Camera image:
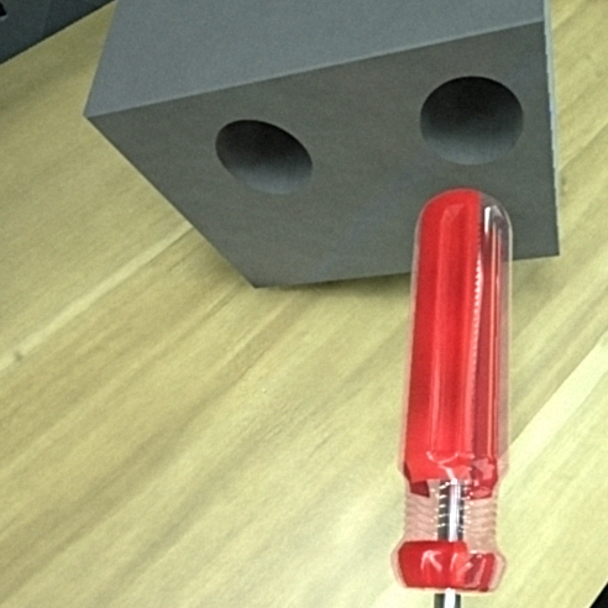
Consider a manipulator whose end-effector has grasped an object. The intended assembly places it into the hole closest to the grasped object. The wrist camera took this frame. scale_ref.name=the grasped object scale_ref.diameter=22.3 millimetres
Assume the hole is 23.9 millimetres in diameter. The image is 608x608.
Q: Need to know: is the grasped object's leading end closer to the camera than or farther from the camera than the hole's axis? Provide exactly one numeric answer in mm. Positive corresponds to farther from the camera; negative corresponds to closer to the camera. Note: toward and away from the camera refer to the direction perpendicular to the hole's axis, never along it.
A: 7
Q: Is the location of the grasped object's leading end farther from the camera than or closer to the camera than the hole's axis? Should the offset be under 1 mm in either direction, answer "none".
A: farther
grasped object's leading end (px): (464, 213)
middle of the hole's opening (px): (471, 124)
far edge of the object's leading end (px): (463, 239)
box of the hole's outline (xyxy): [419, 76, 523, 164]
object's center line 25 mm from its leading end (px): (460, 308)
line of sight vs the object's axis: 50°
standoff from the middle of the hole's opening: 19 mm
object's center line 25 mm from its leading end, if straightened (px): (460, 308)
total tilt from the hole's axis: 0°
